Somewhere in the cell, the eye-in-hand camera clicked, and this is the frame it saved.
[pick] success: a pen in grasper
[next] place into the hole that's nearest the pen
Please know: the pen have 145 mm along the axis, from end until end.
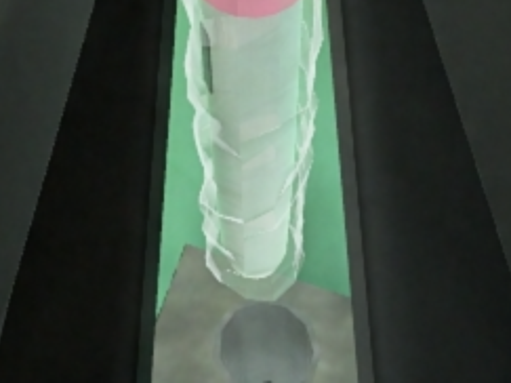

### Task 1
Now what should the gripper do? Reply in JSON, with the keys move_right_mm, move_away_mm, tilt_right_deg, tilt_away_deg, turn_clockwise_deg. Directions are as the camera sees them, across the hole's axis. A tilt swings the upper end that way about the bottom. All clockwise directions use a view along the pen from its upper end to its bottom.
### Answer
{"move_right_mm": 0.5, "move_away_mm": -1.8, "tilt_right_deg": -2, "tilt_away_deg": 7, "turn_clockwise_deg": 0}

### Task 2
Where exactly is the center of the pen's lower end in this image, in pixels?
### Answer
(254, 254)

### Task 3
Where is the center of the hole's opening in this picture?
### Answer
(265, 347)

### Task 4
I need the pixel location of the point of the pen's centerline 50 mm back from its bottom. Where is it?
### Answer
(252, 106)

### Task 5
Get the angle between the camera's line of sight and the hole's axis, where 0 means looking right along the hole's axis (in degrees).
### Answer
23.4 degrees

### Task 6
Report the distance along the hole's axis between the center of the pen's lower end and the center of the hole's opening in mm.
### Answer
31.9 mm

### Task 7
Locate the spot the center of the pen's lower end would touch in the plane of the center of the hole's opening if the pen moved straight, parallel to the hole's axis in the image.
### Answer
(262, 338)

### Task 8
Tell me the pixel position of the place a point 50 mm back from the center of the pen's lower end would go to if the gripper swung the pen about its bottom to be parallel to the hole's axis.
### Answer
(238, 70)
